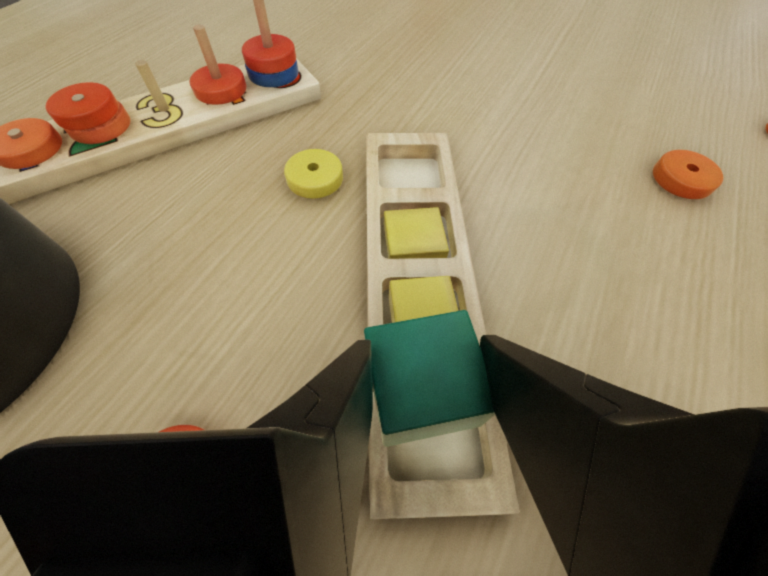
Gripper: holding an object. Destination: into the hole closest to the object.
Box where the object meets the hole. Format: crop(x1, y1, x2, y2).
crop(310, 300, 550, 540)
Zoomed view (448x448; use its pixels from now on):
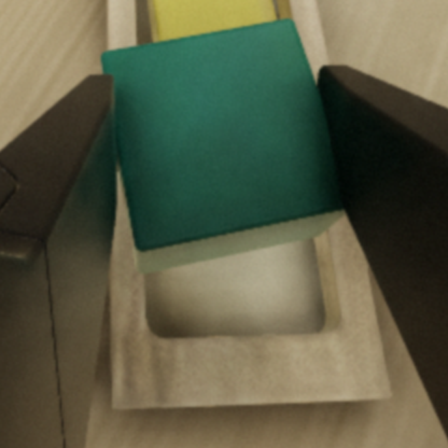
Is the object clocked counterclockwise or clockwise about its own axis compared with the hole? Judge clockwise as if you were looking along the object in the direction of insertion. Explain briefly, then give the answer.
Across its leading end, its midline runs from [120, 184] to [294, 149]
Matched to the hole, that would run from [118, 169] to [298, 163]
So it's rolled about 9° counterclockwise
Answer: Counterclockwise
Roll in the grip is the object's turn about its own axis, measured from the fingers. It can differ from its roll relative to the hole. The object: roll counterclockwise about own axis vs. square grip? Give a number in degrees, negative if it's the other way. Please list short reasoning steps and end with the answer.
Across its leading end, its midline runs from [120, 184] to [294, 149]
Square in the fingers, that would run from [118, 170] to [298, 162]
So it's rolled about 9° counterclockwise
Answer: 9
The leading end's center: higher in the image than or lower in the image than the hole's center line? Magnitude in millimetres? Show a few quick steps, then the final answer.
Leading end at [208, 166], hole at [235, 232]
Gap along the axis ≈ 25.4 mm
Pushed straight in, it lands at [196, 198]
Its miss has a component of 34.3 px up in the image
Scale that way ≈ 4.8 px/mm
Offset = 34.3 / 4.8 = 7.1 mm
Answer: Higher, 7.1 mm
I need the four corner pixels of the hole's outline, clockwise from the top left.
[139, 144], [313, 139], [345, 333], [145, 339]
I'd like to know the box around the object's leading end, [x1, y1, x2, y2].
[105, 72, 322, 276]
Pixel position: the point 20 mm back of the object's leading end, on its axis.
[219, 132]
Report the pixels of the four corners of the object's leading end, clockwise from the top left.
[105, 103], [270, 72], [322, 236], [136, 276]
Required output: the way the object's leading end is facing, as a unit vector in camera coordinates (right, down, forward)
[0.00, 0.52, 0.86]
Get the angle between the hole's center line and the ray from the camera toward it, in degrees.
13°
